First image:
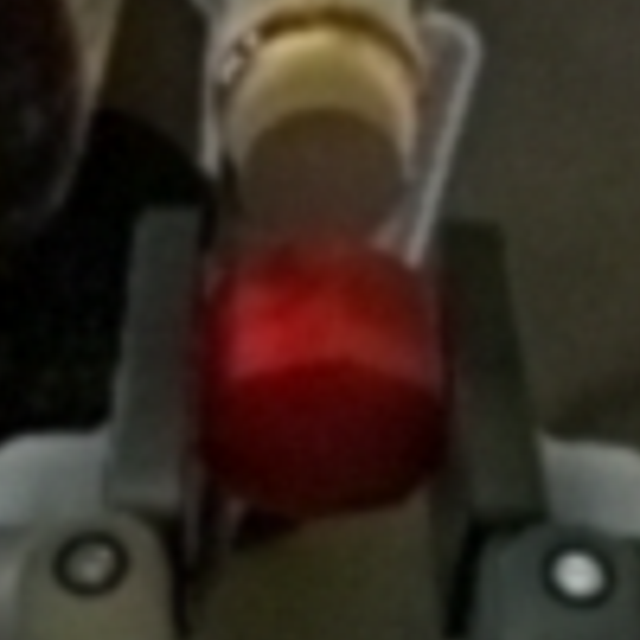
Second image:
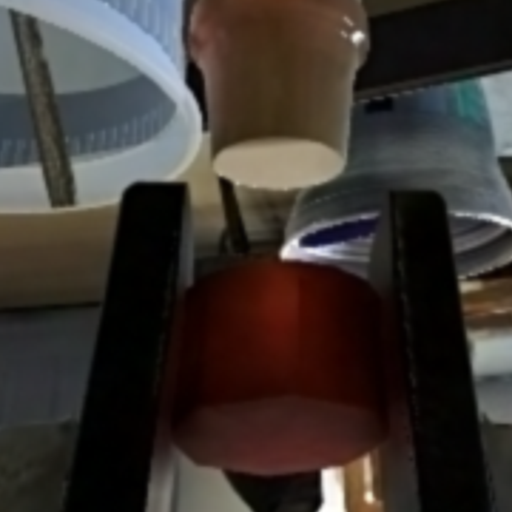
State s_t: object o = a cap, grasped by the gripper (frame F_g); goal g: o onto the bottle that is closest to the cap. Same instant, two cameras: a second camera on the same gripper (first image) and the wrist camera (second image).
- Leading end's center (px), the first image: (321, 327)
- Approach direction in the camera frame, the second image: [-0.03, -0.88, 0.48]
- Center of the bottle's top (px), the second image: (279, 165)
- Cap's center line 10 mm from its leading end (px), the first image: (322, 407)
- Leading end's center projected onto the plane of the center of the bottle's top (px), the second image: (281, 151)
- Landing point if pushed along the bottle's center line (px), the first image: (318, 218)
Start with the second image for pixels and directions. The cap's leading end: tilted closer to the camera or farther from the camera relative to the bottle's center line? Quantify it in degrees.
Farther, 13.5 degrees
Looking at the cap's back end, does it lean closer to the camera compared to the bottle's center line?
Yes
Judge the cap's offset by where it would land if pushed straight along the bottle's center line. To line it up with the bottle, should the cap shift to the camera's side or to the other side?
the other side
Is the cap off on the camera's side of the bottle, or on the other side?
the camera's side
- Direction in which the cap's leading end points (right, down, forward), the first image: [0.01, -0.71, 0.70]
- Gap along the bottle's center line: 21 mm
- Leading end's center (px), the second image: (280, 312)
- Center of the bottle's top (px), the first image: (322, 181)
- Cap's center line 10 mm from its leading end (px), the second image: (279, 396)
